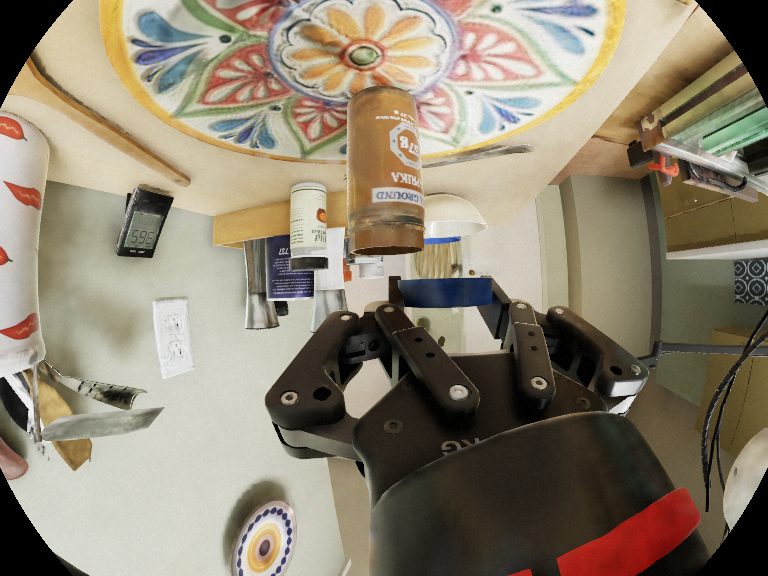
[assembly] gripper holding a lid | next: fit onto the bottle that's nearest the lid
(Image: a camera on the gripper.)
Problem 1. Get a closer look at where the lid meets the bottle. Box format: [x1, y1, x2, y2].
[310, 120, 650, 460]
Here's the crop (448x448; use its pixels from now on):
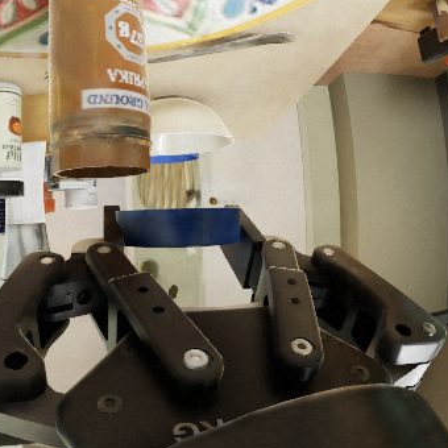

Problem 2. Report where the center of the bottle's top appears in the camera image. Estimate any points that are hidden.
(102, 173)

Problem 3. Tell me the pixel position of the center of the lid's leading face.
(177, 209)

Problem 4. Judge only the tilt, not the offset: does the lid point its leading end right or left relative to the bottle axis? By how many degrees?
0°

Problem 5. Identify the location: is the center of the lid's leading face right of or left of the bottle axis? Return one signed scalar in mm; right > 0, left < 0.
31.7

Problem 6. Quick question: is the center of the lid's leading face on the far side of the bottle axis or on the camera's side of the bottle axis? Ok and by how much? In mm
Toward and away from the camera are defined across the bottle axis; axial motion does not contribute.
Can't tell exactly from this view: somewhere between 26.0 mm to the camera's side and 8.0 mm to the camera's side. I'd look again from closer, or from another side.
